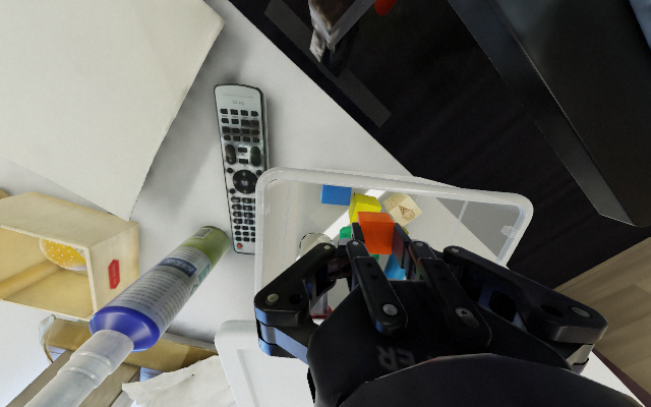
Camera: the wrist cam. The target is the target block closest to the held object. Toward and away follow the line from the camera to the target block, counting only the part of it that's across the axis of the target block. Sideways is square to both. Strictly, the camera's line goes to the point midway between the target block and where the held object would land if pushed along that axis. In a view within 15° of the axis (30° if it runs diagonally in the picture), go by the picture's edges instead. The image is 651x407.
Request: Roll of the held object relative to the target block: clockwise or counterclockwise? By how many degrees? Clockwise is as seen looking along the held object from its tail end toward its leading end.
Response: counterclockwise, 12°

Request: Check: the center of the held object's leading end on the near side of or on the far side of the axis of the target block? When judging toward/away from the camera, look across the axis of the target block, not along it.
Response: near side

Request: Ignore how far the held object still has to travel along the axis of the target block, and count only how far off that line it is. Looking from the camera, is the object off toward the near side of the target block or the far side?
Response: Near side

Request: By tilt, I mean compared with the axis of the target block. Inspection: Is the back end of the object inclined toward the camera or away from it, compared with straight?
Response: The back end is inclined 7° toward the camera.

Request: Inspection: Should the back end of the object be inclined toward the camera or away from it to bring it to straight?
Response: The back end should be inclined 7° away from the camera.
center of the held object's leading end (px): (370, 226)
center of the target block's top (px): (365, 215)
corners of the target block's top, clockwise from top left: (357, 201), (382, 207), (374, 228), (350, 223)
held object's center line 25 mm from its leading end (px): (376, 237)

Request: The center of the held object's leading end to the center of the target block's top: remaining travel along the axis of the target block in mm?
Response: Can't tell exactly from this far: about 34 to 58 mm. A closer look would settle it.
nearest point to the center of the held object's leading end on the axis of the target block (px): (373, 233)
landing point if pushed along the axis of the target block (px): (363, 209)
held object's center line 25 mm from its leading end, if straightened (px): (377, 240)
